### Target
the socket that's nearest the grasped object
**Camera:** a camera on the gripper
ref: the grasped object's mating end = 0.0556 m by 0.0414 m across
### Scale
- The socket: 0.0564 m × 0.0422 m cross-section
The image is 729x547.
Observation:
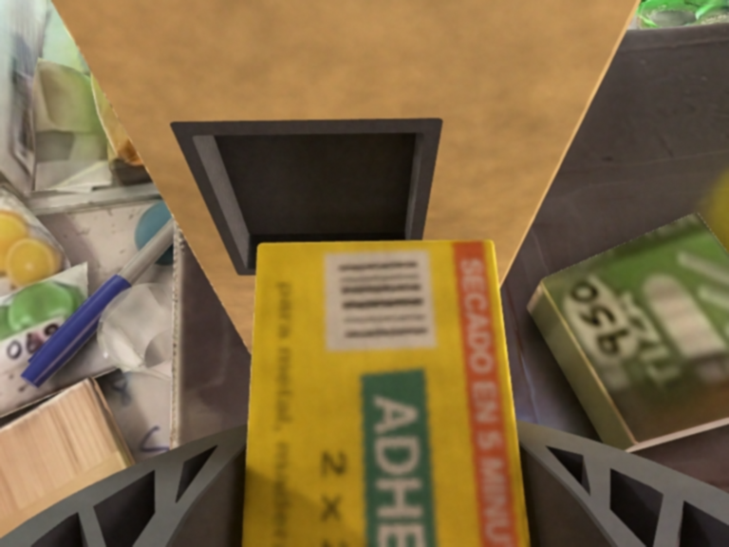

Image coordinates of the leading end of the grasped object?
(373, 296)
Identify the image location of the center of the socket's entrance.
(318, 213)
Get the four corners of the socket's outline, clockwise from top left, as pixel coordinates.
(191, 135), (424, 132), (406, 267), (246, 269)
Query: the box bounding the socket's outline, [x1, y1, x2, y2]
[191, 132, 424, 269]
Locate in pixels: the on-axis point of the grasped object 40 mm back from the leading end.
(383, 492)
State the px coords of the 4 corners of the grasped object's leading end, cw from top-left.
(256, 241), (491, 231), (453, 333), (293, 340)
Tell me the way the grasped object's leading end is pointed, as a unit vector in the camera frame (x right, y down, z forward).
[-0.04, -0.91, 0.41]
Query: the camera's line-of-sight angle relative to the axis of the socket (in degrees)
59°
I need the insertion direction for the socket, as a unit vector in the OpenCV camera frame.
[-0.01, -0.91, 0.42]
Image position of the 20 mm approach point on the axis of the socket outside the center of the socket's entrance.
(317, 296)
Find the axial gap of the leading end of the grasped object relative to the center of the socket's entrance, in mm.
18.4 mm
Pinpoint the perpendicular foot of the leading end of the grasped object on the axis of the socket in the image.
(317, 289)
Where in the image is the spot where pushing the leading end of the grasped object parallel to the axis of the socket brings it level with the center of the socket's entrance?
(372, 221)
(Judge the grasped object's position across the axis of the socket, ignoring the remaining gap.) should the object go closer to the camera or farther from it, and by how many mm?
closer to the camera, 3.7 mm
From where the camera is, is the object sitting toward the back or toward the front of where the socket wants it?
back
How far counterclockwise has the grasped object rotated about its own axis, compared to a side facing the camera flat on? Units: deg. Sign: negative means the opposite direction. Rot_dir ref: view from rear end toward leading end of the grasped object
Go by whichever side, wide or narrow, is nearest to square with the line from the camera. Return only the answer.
-1
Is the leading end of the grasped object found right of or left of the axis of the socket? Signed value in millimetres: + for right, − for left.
+12.0
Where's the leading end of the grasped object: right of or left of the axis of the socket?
Right
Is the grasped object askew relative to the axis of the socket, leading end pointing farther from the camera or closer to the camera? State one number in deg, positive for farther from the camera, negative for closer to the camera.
-1
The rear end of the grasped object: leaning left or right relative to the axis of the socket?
Right
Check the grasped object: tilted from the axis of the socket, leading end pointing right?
No
